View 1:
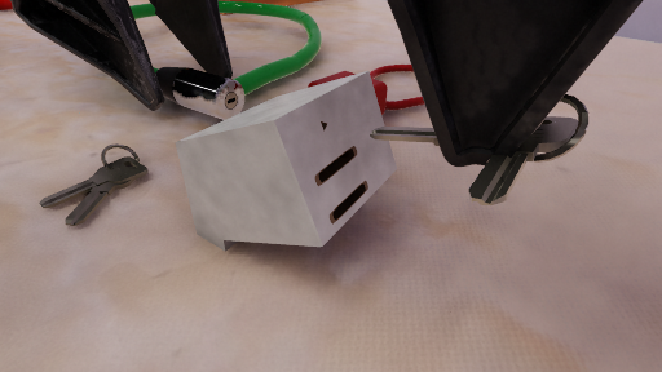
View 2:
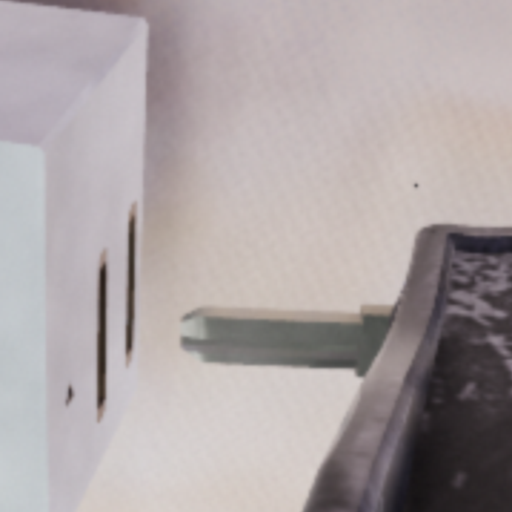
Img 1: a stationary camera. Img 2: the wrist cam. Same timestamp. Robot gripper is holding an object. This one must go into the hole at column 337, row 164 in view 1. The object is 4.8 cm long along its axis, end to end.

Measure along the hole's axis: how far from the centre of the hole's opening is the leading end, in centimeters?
1.01 cm
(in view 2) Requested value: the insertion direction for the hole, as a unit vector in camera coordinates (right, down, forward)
[-0.98, -0.12, 0.18]
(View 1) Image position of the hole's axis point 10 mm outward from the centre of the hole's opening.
[367, 161]
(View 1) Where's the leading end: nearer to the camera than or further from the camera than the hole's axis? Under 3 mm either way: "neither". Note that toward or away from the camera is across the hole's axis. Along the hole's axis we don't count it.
further
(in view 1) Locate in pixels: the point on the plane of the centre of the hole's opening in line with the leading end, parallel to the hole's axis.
[342, 137]
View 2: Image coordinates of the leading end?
[181, 333]
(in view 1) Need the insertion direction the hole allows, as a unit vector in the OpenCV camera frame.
[-0.78, 0.05, 0.62]
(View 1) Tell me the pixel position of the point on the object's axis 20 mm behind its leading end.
[446, 136]
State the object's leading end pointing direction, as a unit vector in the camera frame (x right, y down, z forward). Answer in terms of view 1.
[-0.83, -0.11, 0.54]
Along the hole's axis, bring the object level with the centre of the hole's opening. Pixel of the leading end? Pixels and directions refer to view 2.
[86, 317]
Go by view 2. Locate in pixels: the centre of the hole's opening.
[102, 337]
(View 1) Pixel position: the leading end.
[372, 133]
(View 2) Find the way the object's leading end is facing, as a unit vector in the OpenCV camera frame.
[-1.00, -0.05, 0.01]
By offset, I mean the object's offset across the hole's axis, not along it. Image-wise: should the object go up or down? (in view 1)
Down
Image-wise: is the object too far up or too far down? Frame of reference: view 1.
Too far up
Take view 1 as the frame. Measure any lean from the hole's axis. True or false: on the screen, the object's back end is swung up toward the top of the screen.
False
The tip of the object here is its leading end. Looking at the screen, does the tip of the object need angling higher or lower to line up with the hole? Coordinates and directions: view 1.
Lower
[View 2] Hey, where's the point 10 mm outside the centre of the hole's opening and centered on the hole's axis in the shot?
[191, 352]
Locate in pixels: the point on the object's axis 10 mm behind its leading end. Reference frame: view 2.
[279, 337]
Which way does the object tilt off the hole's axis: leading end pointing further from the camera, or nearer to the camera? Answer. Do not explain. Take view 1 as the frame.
nearer
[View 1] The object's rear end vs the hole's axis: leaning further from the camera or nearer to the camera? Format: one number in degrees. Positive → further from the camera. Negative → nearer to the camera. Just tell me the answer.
+4
